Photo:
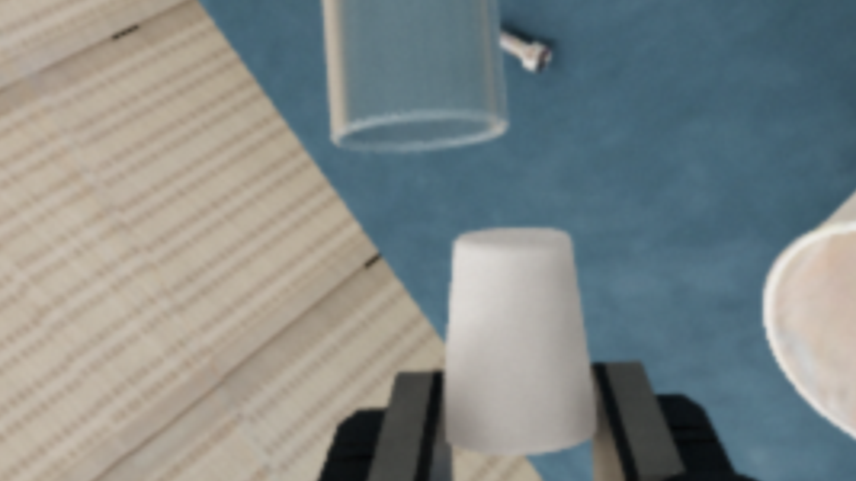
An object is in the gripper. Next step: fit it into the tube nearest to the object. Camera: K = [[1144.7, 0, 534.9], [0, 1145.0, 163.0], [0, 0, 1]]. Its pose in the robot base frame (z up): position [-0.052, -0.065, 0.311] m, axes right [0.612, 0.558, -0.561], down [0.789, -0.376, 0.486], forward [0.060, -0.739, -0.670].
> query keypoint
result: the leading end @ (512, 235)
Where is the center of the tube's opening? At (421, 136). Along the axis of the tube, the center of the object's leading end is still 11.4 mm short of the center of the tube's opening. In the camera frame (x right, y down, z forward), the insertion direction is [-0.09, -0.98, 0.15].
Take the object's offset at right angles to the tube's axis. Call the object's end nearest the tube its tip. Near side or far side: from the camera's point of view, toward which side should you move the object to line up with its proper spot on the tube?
Near side

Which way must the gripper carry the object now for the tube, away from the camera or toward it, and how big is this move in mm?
Toward the camera, 14.6 mm.

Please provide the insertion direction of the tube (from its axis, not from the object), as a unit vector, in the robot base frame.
[-0.82, 0.21, -0.53]

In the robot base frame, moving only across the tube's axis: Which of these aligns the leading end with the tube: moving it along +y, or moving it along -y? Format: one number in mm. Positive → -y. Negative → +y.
-6.3

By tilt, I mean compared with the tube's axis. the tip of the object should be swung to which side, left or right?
left

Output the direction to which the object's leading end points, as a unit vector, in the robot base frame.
[-0.81, 0.42, -0.41]

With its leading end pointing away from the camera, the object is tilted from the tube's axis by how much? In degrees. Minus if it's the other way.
-13

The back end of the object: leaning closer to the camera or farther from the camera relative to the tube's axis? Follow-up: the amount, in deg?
Farther, 13°
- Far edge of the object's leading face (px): (510, 227)
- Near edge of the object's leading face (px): (514, 244)
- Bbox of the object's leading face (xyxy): [453, 226, 570, 244]
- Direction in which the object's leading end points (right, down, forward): [-0.03, -1.00, -0.08]
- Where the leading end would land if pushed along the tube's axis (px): (504, 149)
